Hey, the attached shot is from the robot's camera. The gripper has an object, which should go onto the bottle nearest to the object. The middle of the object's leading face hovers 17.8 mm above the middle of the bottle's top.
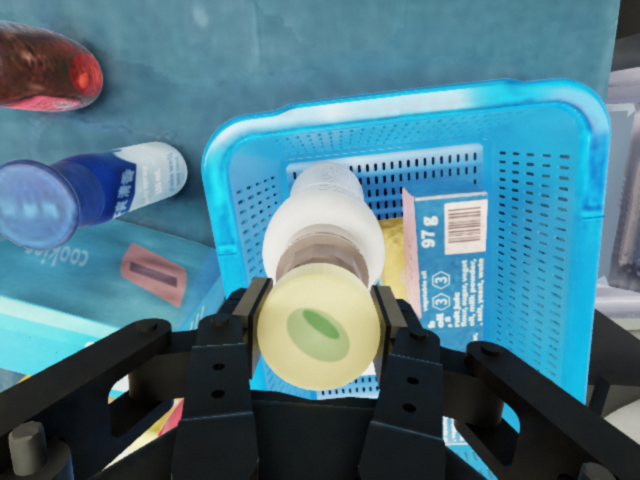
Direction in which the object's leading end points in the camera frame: [0.02, -0.17, 0.99]
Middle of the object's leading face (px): (319, 315)
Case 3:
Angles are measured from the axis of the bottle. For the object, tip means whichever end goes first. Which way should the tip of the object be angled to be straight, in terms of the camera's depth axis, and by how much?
Toward the camera, 7°
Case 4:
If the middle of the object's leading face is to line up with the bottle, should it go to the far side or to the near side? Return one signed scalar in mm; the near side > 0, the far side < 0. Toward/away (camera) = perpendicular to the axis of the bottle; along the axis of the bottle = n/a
0.6
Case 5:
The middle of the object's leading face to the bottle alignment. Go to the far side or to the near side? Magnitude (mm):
Near side, 0.6 mm
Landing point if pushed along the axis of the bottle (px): (320, 294)
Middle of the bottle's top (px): (321, 293)
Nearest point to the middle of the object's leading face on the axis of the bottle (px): (320, 313)
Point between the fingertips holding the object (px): (320, 309)
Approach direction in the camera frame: [0.03, -0.29, 0.96]
